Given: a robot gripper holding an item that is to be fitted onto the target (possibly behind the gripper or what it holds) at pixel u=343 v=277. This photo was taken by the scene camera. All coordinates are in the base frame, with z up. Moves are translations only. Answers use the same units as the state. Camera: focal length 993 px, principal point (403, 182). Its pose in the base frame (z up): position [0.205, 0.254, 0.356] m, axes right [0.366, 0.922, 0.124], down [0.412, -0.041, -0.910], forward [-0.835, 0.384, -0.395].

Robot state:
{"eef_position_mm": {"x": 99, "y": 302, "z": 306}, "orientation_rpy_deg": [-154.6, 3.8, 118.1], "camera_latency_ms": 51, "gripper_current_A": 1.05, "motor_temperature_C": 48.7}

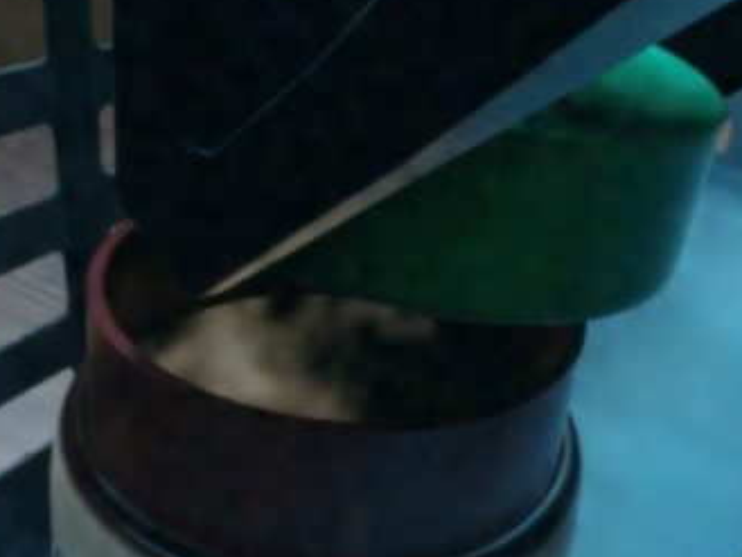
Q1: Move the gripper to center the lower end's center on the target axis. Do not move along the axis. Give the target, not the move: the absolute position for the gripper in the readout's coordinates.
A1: {"x": 106, "y": 291, "z": 306}
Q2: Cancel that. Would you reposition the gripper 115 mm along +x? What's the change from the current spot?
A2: {"x": 115, "y": 0, "z": 0}
